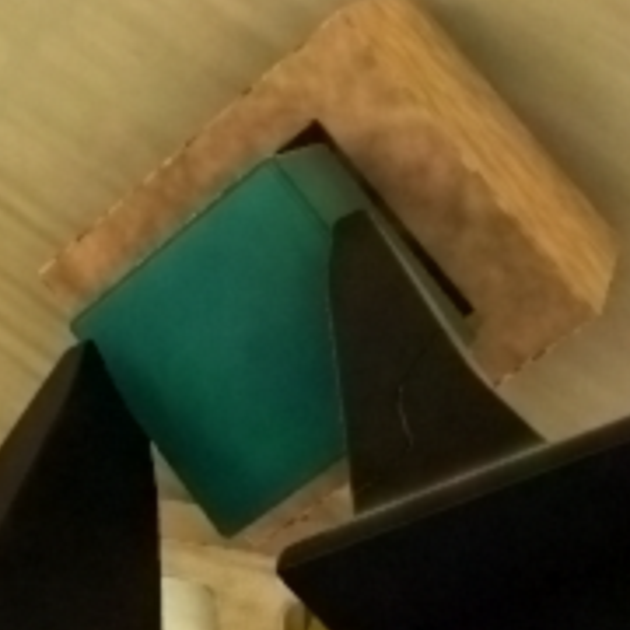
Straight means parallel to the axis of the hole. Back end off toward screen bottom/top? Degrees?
Toward screen top, 7°

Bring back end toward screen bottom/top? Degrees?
Toward screen bottom, 7°

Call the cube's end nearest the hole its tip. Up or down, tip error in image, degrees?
Down 7°

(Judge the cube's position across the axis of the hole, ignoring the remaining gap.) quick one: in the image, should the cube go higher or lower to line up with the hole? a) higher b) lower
a

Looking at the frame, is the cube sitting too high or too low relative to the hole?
Too low

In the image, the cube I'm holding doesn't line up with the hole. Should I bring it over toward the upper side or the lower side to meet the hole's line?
upper

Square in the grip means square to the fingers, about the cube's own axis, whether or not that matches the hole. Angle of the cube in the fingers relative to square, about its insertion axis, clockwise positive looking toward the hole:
-12°

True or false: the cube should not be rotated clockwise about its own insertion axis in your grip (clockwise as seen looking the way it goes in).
False

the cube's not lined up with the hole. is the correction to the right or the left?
to the left

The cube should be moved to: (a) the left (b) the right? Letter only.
a
